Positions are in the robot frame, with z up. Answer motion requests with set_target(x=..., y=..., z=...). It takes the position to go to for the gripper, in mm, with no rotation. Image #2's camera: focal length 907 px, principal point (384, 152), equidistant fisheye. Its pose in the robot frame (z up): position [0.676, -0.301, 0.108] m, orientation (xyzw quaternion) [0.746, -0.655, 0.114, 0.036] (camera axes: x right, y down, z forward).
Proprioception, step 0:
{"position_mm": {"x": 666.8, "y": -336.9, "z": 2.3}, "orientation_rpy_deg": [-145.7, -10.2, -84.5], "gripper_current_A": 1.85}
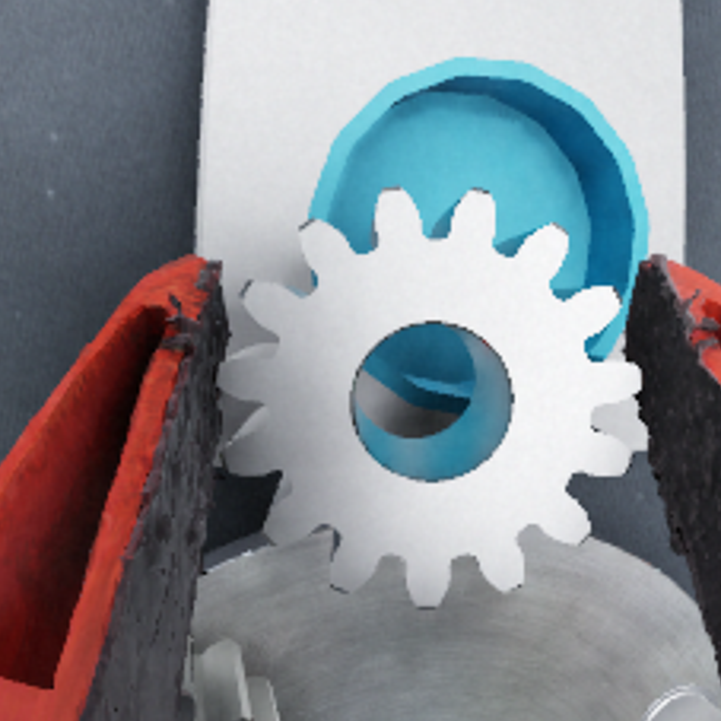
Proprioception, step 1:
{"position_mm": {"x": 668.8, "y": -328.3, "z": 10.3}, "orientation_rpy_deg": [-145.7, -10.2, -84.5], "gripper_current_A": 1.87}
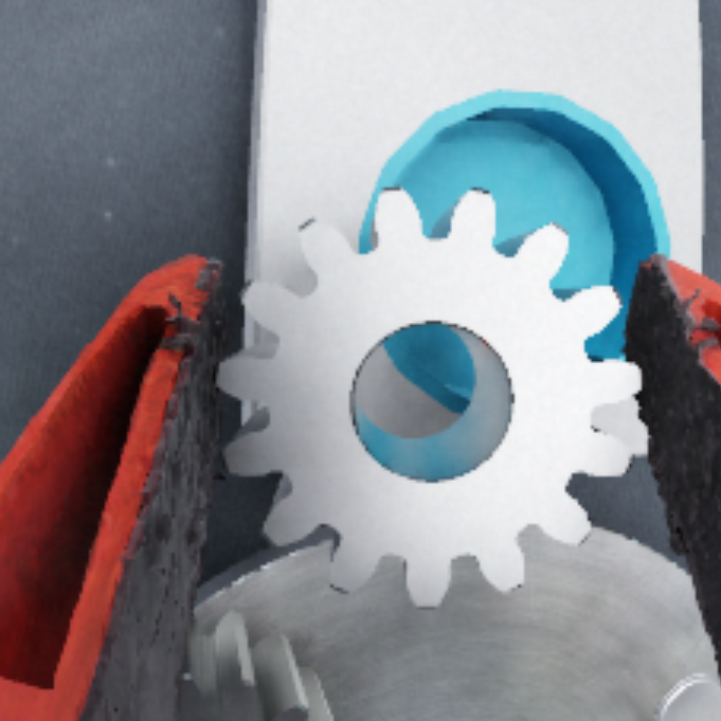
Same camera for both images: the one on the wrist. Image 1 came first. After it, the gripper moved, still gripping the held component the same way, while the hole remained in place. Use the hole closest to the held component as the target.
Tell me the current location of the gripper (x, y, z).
{"x": 668.8, "y": -328.3, "z": 10.3}
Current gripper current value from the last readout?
1.87 A
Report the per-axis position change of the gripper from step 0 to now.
{"x": 2.0, "y": 8.6, "z": 8.0}
